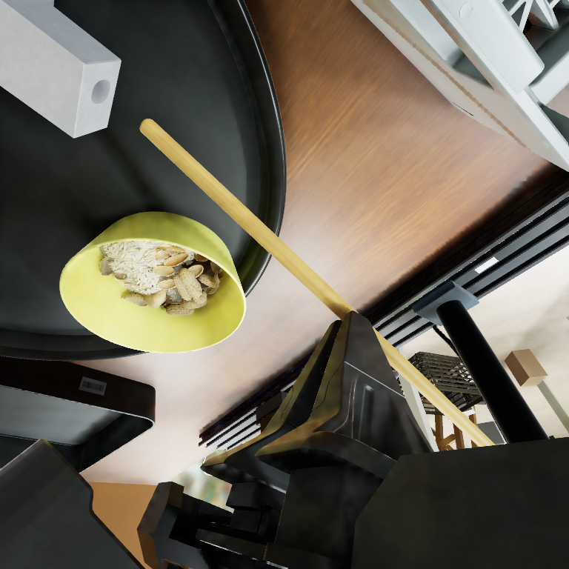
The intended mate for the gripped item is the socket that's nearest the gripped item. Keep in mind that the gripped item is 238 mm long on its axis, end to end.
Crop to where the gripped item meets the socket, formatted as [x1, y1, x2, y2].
[50, 50, 210, 210]
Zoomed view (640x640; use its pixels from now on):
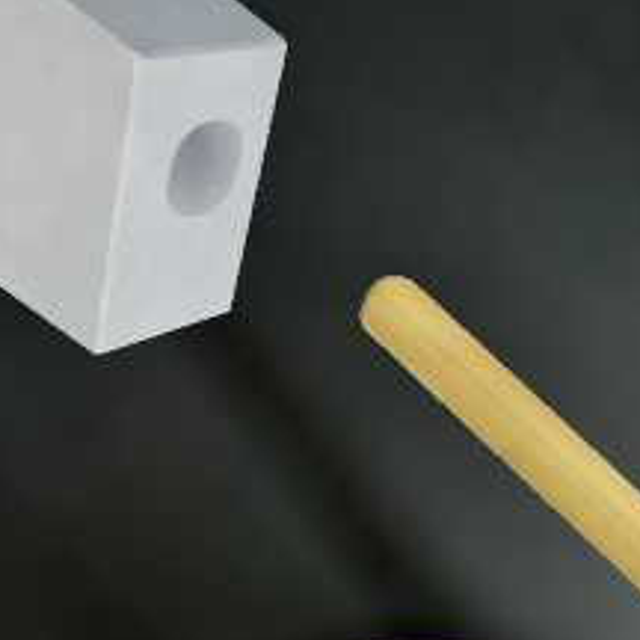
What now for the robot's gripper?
Swing the gripped item's tail end 6° up in the image and 8° away from the camera, pivoting on its leading end. Shift the gripped item 2 mm towards the camera. Then guide it straight in.
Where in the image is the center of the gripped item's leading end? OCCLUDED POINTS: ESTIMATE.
(380, 297)
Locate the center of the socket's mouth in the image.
(205, 169)
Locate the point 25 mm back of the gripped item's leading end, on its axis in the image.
(554, 461)
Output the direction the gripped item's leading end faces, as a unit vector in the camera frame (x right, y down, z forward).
[-0.73, -0.68, -0.06]
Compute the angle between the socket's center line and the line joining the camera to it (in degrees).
61°
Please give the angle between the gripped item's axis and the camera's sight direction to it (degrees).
60°
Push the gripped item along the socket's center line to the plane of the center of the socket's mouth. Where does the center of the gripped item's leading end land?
(216, 172)
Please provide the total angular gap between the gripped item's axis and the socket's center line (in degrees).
10°
